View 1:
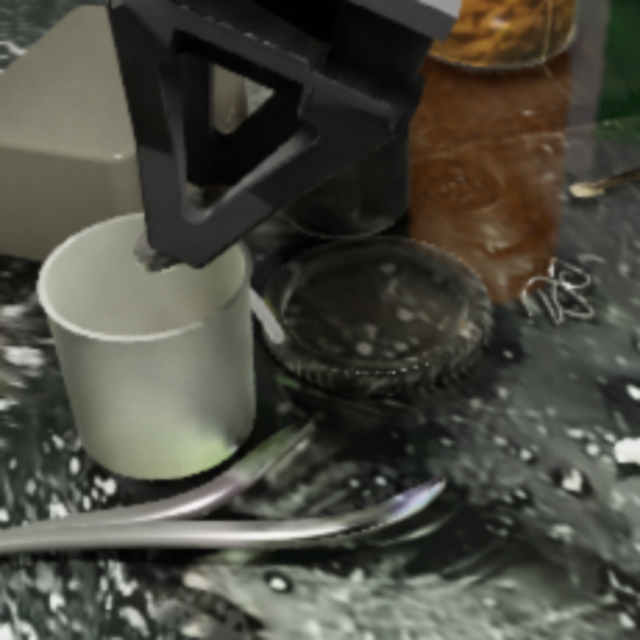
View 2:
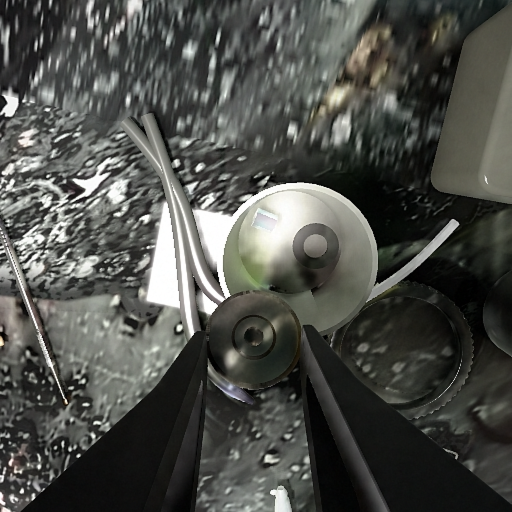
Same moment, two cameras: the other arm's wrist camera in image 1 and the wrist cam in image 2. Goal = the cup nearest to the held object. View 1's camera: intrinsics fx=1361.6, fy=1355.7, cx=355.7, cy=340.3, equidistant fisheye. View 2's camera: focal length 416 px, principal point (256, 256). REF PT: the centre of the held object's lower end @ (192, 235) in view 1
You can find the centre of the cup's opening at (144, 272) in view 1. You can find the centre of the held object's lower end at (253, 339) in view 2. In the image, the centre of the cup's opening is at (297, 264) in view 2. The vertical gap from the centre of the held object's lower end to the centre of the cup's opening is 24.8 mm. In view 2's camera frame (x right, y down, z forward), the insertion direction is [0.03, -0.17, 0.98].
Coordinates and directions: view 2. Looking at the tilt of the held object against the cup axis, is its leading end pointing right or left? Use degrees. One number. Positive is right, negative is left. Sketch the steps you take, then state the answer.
Leading end at (253, 339)
10 mm back along its center line: (254, 334)
If it were straight, that would be at (252, 351)
The difference has a component of 1.6 px right
At about 3.31 px/mm, that's 1.6 / 3.31 = 0.5 mm
Its back end leans asin(0.5 / 10) = 3° that way, so its leading end points left
Answer: -3
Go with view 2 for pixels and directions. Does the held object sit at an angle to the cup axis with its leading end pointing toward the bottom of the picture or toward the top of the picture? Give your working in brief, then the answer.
Leading end at (253, 339)
10 mm back along its center line: (254, 334)
If it were straight, that would be at (252, 351)
The difference has a component of 15.5 px toward the top of the picture
At about 3.15 px/mm, that's 15.5 / 3.15 = 4.9 mm
Its back end leans asin(4.9 / 10) = 29° that way, so its leading end points toward the bottom of the picture
Answer: down
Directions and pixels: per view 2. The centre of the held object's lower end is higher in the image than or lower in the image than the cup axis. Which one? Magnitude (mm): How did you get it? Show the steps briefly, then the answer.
Leading end at (253, 339), cup at (297, 264)
Gap along the axis ≈ 24.8 mm
Pushed straight in, it lands at (255, 315)
Its miss has a component of 51.8 px toward the bottom of the picture
Scale that way ≈ 2.56 px/mm
Offset = 51.8 / 2.56 = 20.2 mm
Answer: 20.2 mm lower
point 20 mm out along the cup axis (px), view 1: (136, 212)
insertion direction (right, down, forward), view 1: [0.02, 0.77, 0.64]
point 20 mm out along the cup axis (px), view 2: (301, 275)
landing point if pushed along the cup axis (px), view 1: (201, 312)
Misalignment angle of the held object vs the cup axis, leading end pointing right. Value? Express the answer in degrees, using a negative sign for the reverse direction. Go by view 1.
+27
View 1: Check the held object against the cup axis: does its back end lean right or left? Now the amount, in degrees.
27° left
